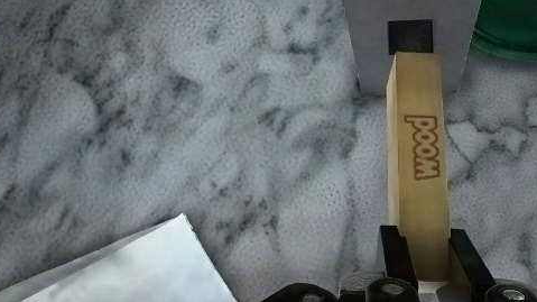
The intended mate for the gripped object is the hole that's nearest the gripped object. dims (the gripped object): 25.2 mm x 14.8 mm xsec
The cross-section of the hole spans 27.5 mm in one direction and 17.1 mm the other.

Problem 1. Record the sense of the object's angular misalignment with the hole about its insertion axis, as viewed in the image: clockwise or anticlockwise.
clockwise
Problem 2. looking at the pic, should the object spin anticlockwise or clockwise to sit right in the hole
anticlockwise
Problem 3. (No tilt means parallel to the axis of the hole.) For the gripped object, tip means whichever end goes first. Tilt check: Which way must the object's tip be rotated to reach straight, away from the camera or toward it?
The tip must be rotated 7° toward the camera.
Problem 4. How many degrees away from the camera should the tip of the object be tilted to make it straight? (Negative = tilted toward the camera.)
-7°
